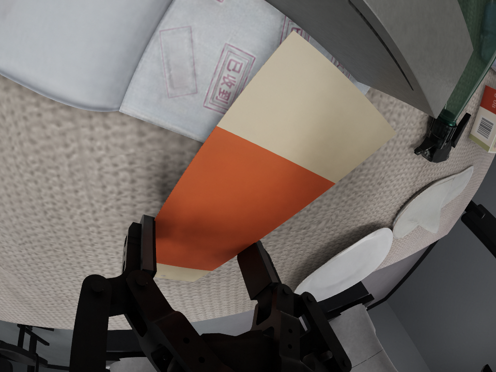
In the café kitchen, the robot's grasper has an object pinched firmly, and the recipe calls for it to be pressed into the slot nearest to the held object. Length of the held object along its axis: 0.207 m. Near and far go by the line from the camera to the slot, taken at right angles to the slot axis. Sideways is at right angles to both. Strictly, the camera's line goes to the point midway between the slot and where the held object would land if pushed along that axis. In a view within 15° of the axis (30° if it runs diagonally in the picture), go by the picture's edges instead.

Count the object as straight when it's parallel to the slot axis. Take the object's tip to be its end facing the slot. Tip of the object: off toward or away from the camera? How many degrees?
Toward, 13°
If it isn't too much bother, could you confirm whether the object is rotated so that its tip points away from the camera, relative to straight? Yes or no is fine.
No
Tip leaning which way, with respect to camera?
Toward the camera.
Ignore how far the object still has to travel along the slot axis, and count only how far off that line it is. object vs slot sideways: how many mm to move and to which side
3.7 mm, left
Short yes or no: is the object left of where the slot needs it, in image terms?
No
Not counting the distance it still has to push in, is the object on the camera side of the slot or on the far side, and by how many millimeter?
On the camera side, 6.0 mm.
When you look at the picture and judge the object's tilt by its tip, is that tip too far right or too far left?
The tip is too far right.
